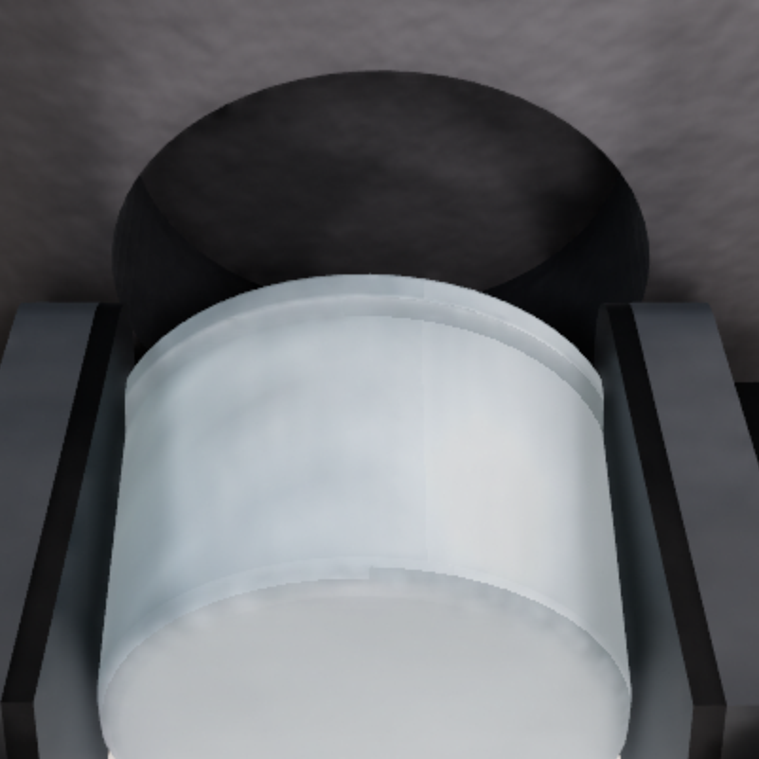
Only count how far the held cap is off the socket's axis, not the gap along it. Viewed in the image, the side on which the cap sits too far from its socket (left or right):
Left

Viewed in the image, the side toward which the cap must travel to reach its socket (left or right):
Right

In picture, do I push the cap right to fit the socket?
Yes

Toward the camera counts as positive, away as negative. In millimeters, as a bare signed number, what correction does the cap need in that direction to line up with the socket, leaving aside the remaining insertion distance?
12
